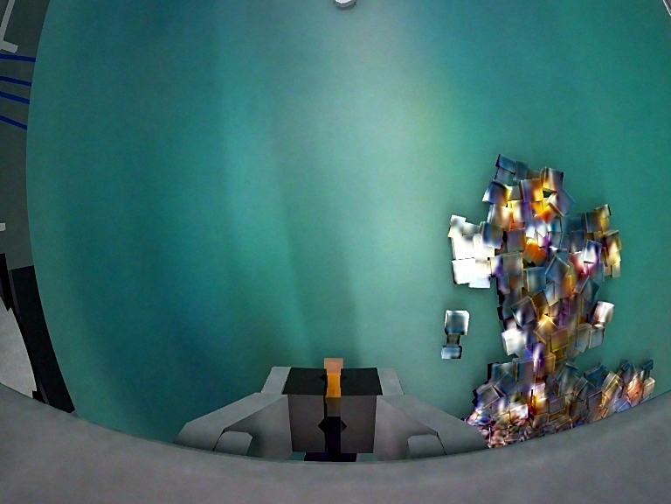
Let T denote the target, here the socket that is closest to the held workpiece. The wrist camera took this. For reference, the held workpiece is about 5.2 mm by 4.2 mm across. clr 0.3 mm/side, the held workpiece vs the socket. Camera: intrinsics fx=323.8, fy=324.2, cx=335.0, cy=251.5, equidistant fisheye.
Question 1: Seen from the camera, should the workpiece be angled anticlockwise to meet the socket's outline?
No

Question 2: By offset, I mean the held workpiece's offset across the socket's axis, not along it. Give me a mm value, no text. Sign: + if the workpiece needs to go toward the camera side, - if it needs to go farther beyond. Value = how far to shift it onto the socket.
5.9

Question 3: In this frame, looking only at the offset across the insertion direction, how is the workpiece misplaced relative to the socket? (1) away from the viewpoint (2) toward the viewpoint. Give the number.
1

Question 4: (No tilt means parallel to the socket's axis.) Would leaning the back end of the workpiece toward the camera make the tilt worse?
No
